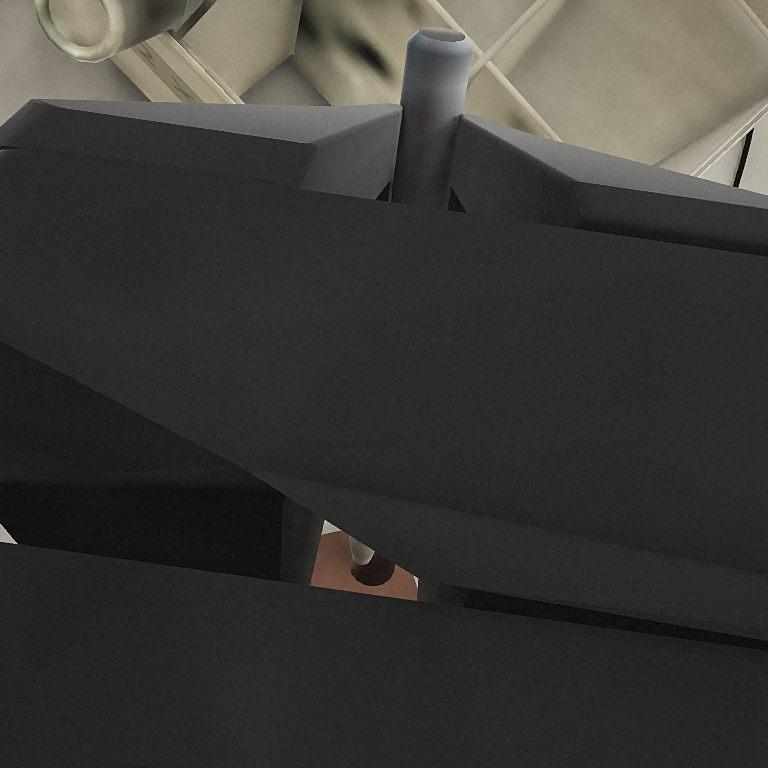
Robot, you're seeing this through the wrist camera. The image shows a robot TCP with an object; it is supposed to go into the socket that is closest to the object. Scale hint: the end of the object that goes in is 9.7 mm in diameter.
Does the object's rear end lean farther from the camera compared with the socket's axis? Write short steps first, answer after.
Leading end at (361, 557)
50 mm back along its center line: (381, 432)
If it were straight, that would be at (378, 448)
The difference has a component of 16.2 px farther from the camera
At about 3.52 px/mm, that's 16.2 / 3.52 = 4.6 mm
Its rear end leans asin(4.6 / 50) = 5° that way, so its leading end points closer to the camera
Final answer: yes

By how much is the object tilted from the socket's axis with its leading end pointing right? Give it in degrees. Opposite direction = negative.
0
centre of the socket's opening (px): (372, 564)
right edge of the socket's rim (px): (395, 568)
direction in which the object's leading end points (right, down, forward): [-0.11, 0.73, 0.67]
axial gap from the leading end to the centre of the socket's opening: 3.2 mm
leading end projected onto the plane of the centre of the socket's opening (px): (360, 562)
